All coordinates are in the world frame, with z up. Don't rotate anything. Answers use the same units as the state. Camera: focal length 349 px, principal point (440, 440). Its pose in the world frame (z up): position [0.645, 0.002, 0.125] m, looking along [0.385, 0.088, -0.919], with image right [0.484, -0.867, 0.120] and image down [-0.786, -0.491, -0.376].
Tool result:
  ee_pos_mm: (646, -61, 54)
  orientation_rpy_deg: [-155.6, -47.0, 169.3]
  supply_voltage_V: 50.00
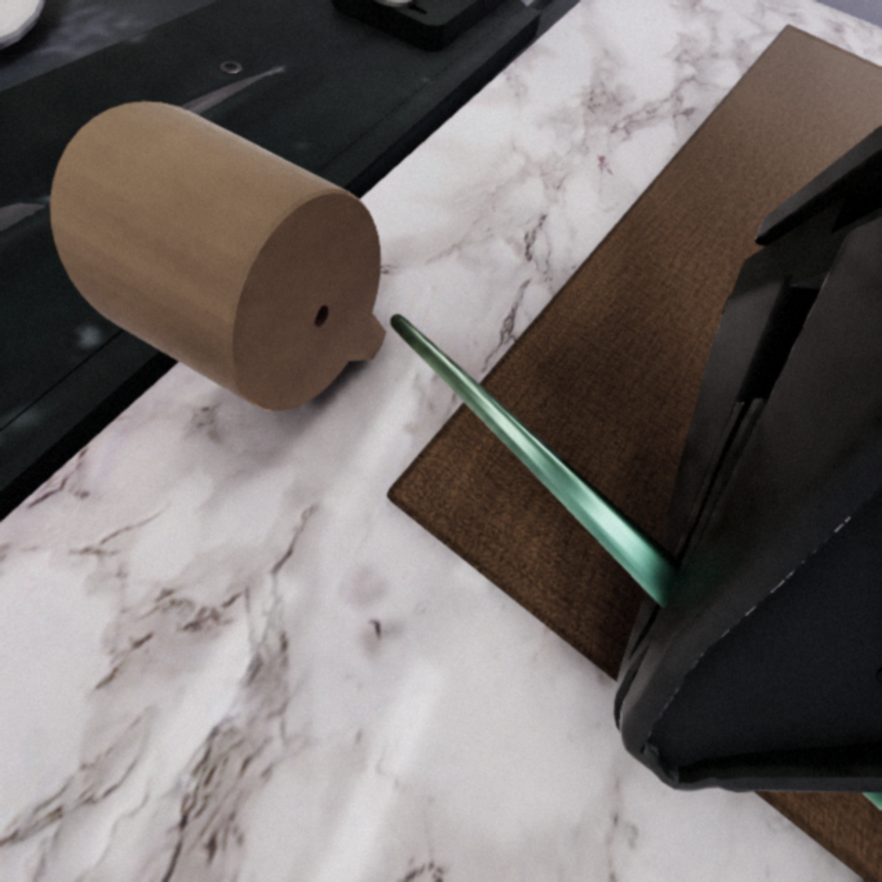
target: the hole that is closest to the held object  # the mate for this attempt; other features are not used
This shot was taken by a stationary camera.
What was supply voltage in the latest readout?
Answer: 50.00 V

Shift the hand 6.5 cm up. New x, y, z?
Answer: (646, -61, 119)

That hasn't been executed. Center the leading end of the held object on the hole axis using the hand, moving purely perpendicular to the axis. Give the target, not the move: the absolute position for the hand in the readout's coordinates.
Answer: (642, -61, 48)
